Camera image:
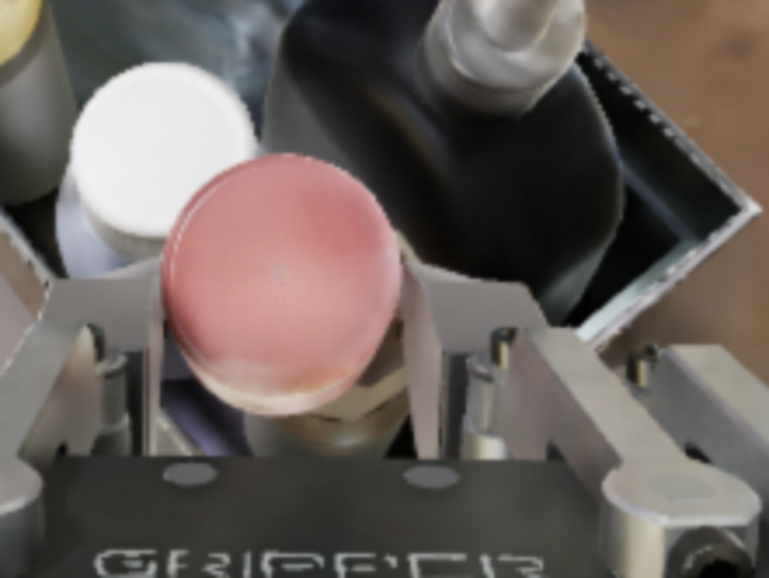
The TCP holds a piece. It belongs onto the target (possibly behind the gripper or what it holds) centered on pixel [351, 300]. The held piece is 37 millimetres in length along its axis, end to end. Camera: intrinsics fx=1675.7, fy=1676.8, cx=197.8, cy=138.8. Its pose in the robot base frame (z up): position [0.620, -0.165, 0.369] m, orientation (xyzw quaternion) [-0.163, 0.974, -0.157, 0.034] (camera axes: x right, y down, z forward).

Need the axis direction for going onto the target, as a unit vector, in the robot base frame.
[0.00, 0.00, -1.00]

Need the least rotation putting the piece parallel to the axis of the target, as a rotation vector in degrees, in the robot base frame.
[5, 2, 0]

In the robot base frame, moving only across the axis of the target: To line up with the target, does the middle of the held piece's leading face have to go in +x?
No

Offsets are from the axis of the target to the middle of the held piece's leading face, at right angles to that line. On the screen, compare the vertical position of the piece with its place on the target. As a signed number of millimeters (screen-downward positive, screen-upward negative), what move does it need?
-2.6 mm

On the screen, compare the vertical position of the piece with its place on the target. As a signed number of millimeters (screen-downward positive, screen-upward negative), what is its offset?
+2.6 mm

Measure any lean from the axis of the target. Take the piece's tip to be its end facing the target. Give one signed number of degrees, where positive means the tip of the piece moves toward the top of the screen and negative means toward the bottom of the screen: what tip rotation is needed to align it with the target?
-5.0

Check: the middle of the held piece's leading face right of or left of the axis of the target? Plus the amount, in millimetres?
Left, 11.1 mm

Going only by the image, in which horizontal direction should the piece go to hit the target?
Rightward
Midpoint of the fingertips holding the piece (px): (278, 270)
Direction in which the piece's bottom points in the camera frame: [0.02, 0.23, 0.97]

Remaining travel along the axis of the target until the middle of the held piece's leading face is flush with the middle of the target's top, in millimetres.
Unclear when looking along the axis: roughly 0 to 20 mm. A side view would help.
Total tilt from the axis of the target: 5.0 degrees
